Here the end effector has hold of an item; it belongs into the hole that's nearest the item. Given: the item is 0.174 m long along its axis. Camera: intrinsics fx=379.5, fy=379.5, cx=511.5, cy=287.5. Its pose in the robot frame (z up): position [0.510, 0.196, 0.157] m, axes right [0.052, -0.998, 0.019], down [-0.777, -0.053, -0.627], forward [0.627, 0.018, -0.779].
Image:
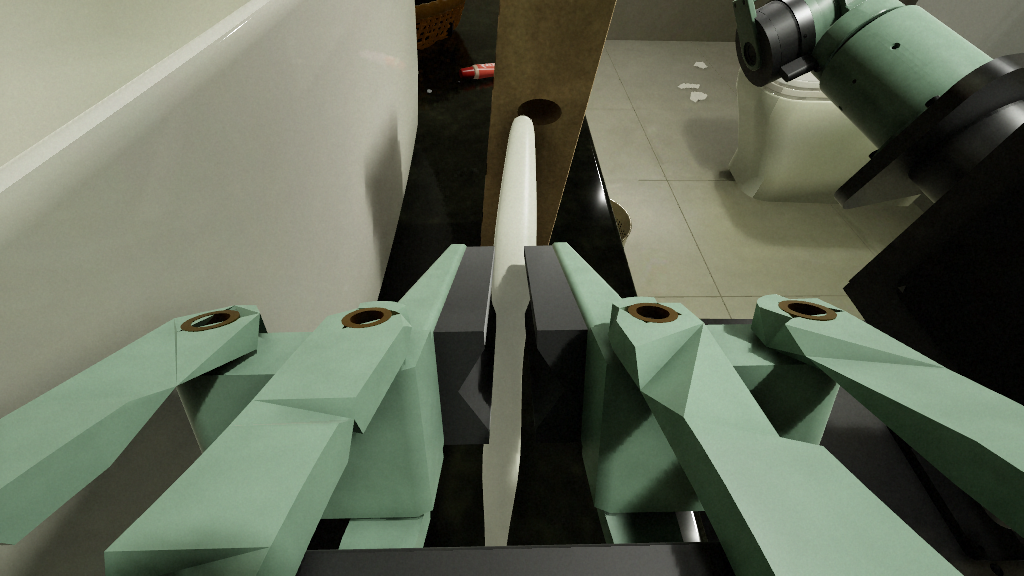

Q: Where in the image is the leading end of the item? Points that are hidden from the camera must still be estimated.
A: [523, 115]

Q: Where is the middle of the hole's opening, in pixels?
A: [539, 112]

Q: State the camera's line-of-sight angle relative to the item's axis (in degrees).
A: 55°

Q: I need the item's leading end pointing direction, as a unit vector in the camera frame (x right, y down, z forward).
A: [0.06, -0.98, 0.19]

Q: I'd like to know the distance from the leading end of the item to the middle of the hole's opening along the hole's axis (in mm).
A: 3 mm

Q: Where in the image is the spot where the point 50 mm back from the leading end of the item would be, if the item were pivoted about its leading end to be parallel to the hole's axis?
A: [516, 221]

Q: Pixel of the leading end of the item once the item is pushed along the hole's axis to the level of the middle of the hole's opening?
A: [523, 111]

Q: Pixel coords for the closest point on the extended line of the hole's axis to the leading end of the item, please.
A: [539, 116]

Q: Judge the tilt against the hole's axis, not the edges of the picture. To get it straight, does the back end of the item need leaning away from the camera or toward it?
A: Toward the camera

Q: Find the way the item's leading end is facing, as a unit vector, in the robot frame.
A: [0.88, -0.01, 0.47]

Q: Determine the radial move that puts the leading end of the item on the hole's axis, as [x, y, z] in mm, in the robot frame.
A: [0.0, -5.1, -0.1]

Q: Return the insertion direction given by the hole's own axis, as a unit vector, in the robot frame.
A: [1.00, 0.00, 0.00]
